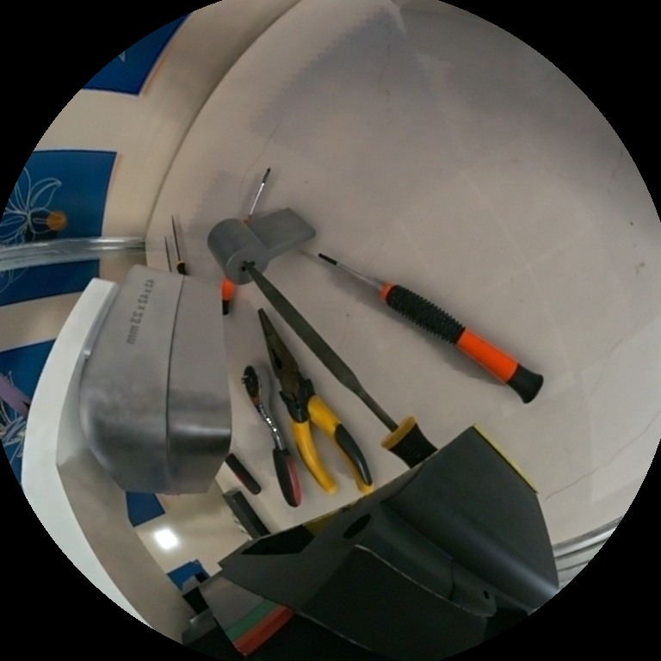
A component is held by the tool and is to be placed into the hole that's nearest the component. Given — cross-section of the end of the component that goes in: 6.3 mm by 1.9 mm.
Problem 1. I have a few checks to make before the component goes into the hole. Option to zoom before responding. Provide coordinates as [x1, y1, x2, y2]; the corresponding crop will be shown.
[190, 200, 290, 300]
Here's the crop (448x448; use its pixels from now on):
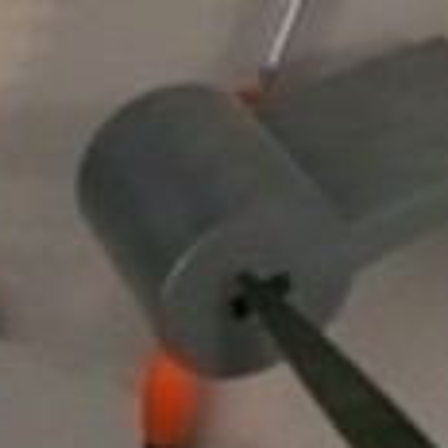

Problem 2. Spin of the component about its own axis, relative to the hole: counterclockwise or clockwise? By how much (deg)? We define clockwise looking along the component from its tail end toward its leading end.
Hard to tell from this view: probably between 14° clockwise and 16° counterclockwise. I'd look again from closer, or from another side.

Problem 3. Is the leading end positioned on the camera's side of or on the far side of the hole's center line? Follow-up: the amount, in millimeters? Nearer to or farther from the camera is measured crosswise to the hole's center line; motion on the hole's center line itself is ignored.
camera's side, 9.8 mm

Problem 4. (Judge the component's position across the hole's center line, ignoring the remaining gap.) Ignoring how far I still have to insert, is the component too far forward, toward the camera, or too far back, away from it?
It's too far forward.

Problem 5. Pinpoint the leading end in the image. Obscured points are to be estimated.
(241, 275)

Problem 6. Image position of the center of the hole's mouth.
(261, 295)

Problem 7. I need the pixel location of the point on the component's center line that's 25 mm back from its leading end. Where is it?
(343, 392)

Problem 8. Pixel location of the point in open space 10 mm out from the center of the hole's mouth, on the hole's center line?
(294, 339)

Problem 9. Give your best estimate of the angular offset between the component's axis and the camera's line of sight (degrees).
46°

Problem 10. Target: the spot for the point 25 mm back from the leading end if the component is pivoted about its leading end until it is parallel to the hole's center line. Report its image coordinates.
(334, 399)

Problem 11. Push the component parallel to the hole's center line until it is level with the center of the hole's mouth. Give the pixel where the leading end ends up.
(228, 257)
